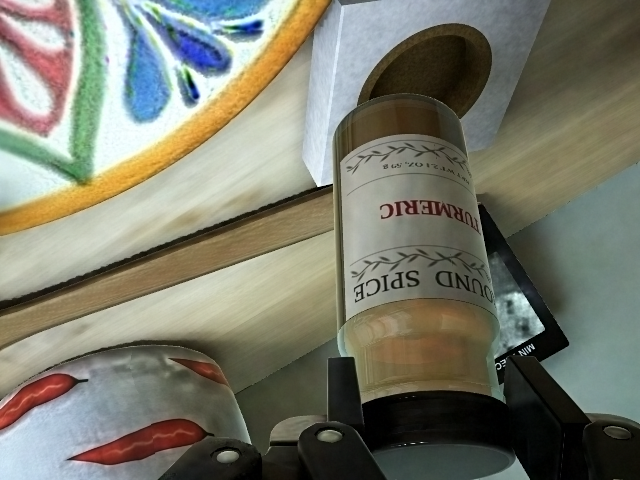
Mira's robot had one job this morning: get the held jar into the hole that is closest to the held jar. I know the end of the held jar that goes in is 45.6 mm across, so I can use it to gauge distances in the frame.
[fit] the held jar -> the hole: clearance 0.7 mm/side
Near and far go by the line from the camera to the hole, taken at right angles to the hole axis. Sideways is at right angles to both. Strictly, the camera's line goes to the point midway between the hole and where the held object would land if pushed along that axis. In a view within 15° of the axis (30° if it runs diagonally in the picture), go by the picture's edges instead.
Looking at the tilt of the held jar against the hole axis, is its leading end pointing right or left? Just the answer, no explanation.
Right
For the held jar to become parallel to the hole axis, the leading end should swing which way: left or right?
Left
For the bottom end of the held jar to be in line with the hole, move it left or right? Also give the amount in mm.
17.8 mm right
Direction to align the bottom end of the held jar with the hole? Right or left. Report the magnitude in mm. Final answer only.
17.8 mm right
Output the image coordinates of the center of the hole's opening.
[425, 91]
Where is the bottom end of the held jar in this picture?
[396, 137]
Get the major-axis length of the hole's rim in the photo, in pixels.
131
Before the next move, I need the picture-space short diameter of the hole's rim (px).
82
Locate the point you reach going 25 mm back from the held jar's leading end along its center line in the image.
[402, 194]
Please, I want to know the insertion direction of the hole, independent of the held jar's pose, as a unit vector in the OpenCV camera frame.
[-0.38, -0.74, 0.56]
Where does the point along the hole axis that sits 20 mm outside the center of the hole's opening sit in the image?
[451, 125]
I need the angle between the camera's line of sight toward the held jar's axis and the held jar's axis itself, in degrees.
48
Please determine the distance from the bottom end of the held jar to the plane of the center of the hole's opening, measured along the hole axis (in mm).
17.2
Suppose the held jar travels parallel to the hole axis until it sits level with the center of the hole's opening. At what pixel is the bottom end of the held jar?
[375, 107]
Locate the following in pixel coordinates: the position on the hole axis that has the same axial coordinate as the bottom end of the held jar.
[447, 120]
